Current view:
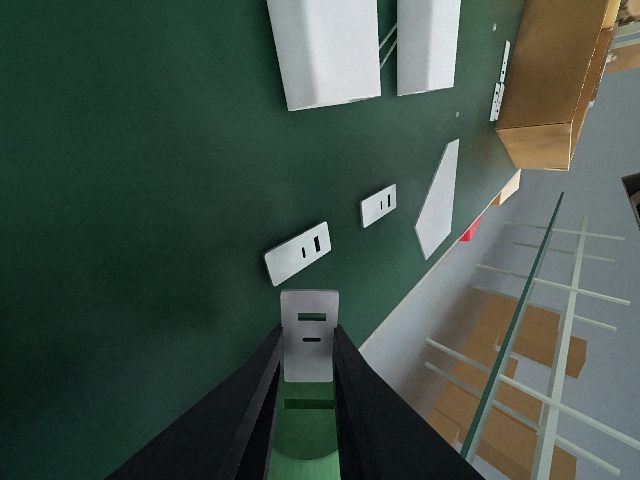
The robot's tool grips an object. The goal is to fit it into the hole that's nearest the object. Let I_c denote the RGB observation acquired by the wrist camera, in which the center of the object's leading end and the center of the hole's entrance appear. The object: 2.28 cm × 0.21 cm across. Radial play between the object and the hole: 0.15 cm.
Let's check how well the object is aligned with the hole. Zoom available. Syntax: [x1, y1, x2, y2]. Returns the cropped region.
[220, 270, 430, 480]
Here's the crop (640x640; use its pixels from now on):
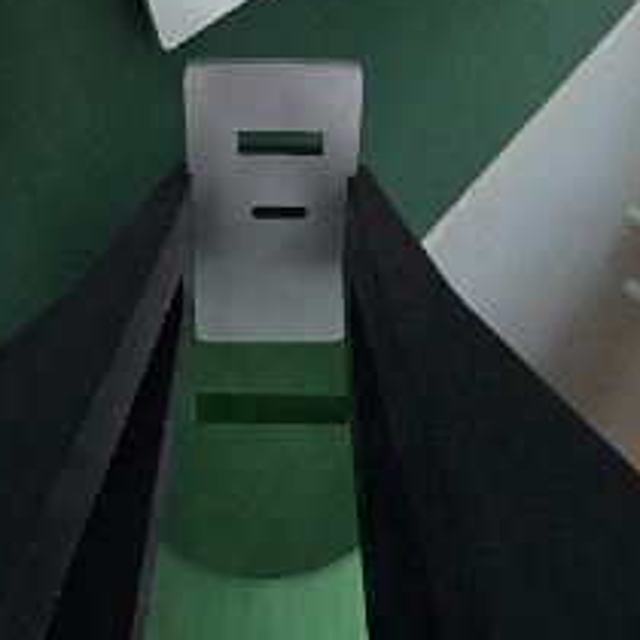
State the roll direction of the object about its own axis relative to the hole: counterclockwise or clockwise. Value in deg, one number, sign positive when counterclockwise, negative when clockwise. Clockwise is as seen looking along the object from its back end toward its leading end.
+2
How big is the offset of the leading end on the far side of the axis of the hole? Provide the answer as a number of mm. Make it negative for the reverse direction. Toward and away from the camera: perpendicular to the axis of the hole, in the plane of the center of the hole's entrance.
-2.6
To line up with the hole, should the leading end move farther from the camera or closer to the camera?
Farther
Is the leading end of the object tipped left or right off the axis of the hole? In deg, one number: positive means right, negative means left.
-1
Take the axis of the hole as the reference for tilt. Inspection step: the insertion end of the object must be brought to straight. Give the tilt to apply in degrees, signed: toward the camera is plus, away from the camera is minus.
7°
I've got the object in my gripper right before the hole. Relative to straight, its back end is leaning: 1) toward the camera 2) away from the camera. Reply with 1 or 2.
1
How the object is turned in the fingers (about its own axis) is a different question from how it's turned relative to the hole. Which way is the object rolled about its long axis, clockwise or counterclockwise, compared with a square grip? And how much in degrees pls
1 deg counterclockwise
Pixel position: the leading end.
(270, 335)
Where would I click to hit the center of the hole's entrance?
(270, 408)
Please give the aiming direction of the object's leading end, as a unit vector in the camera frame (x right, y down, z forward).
[-0.03, 0.92, 0.40]
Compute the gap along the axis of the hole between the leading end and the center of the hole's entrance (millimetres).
18.2
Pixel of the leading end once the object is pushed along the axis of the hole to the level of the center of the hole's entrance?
(271, 423)
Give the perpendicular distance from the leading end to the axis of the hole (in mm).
2.7
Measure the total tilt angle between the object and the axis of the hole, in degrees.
7
